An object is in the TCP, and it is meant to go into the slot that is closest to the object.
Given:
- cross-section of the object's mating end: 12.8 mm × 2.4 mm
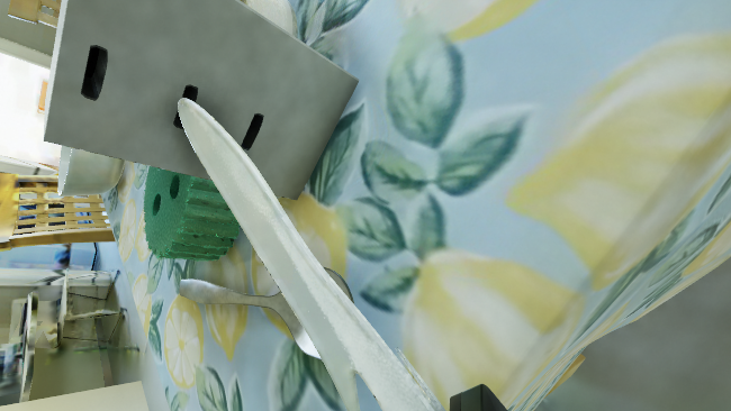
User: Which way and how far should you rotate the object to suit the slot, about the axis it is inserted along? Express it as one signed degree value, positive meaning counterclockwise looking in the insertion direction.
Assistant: +8°
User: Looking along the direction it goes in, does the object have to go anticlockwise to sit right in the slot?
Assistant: Yes
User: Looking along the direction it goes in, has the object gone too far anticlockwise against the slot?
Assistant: No
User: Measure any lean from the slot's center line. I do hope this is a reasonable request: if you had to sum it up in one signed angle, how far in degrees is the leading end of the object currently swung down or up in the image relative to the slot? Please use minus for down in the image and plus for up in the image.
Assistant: +17°
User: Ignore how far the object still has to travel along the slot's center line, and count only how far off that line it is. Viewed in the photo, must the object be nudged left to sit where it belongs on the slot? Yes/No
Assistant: No
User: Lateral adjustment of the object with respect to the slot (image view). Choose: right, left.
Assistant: Right
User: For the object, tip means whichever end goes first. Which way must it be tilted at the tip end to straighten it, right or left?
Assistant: right
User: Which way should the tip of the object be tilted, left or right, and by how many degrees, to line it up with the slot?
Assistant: Right, 7 degrees
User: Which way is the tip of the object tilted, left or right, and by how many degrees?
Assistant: Left, 7 degrees
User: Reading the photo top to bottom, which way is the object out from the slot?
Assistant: Toward the top
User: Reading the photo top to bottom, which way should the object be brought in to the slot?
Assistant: Toward the bottom
